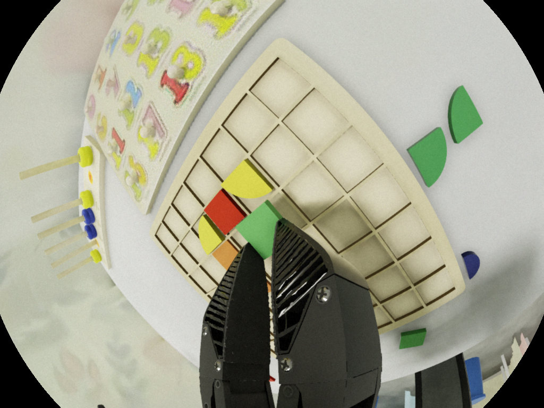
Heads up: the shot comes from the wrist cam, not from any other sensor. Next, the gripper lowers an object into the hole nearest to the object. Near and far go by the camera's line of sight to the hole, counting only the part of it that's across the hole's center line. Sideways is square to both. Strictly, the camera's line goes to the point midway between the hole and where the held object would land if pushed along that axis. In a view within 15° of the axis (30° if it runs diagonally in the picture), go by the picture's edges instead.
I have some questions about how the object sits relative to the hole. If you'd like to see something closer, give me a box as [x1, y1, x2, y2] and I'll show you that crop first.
[240, 160, 350, 270]
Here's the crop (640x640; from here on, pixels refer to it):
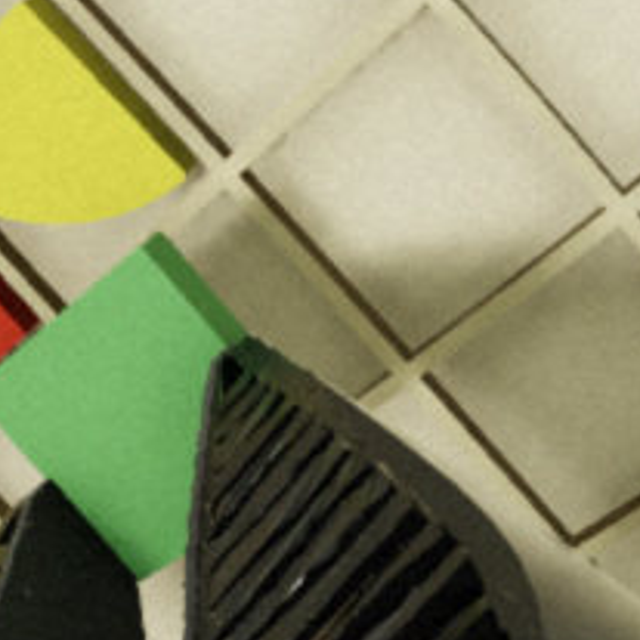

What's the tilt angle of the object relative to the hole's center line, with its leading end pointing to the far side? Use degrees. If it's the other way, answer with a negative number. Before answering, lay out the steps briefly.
If it were straight, the object would be seen about 35° from end-on
It's seen about 35° from end-on
Its tail end leans 35 - 35 = 0°
=> 0

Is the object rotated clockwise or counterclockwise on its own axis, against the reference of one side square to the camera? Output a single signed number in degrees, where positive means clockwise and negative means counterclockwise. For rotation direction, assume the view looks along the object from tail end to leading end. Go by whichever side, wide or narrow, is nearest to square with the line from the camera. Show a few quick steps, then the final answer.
Across its leading end, its midline runs from [70, 304] to [242, 503]
Square to the camera, that would run from [55, 320] to [259, 489]
So it's rolled about 11° clockwise
=> 11

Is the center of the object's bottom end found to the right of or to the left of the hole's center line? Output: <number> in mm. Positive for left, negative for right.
1.9

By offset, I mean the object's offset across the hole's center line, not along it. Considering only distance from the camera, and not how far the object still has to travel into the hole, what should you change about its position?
Move it farther from the camera

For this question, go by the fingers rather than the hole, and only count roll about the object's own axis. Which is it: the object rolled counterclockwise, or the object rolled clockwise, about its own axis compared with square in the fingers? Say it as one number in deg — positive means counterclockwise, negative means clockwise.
0

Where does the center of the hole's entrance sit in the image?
[224, 351]

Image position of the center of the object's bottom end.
[157, 405]

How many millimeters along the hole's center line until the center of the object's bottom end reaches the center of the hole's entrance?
20.2 mm

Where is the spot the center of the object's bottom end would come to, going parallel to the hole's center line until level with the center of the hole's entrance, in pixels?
[223, 327]

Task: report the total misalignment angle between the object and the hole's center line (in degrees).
1
